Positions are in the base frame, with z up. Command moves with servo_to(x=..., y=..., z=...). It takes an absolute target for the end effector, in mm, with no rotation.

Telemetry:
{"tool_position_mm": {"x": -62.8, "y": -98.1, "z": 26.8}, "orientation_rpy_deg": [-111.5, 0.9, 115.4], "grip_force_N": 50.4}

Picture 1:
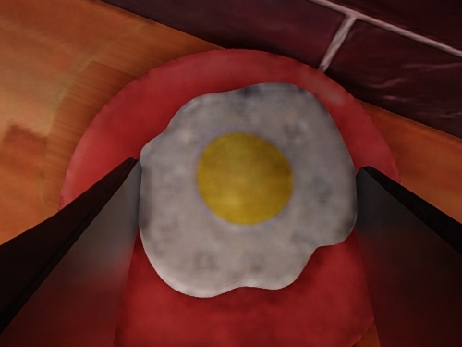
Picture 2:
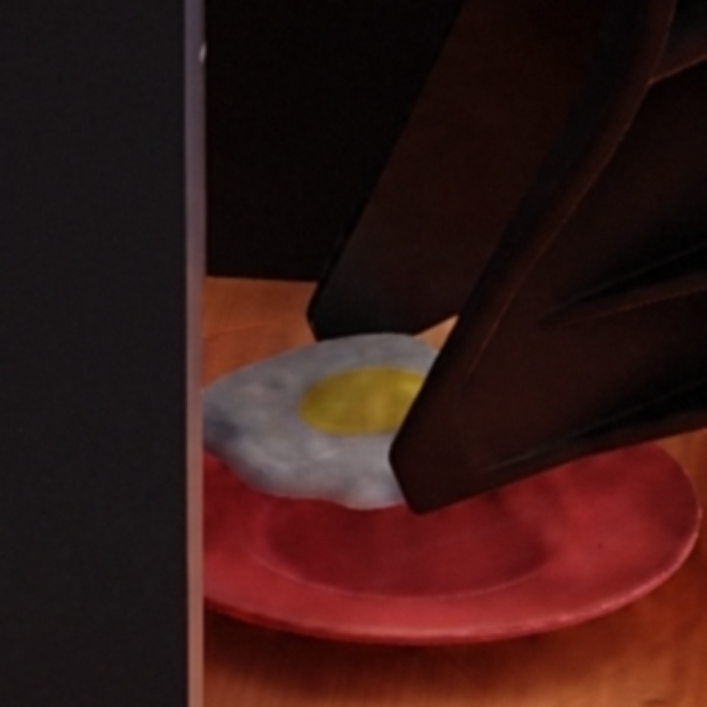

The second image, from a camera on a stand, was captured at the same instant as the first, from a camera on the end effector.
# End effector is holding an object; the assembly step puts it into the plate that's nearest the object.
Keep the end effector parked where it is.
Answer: servo_to(x=-62.8, y=-98.1, z=26.8)
